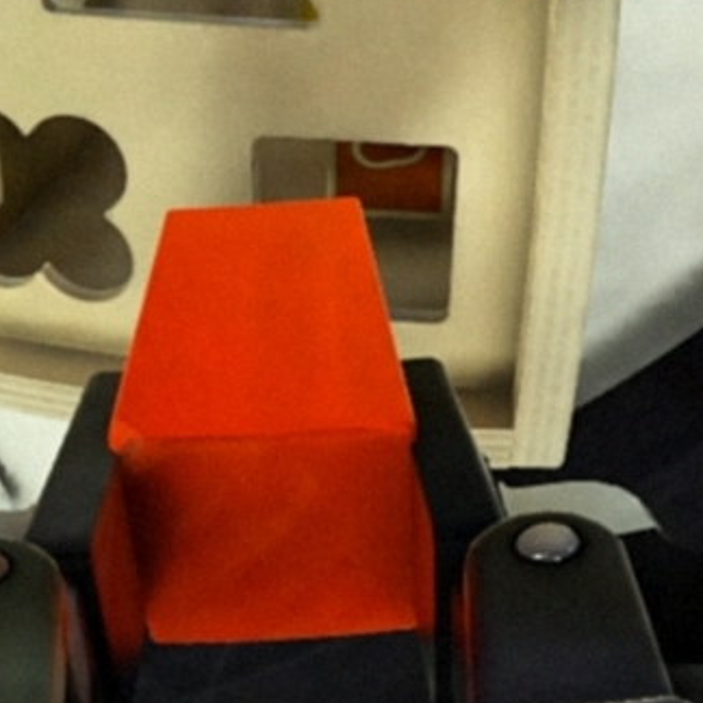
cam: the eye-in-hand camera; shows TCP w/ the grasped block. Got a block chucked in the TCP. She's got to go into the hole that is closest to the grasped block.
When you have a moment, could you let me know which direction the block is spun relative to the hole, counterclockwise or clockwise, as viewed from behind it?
Counterclockwise

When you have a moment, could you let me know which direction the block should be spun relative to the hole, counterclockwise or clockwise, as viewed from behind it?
Clockwise

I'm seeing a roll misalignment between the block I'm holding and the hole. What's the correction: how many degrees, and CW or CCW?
5° CW

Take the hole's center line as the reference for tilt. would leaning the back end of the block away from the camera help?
yes

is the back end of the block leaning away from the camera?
no

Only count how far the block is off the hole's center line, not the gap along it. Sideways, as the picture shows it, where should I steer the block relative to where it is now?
Further right

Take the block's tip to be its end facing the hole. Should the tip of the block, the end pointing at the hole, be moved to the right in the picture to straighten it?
Yes

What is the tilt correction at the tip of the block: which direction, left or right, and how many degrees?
Right, 10°

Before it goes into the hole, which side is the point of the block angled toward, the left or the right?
It's angled toward the left.
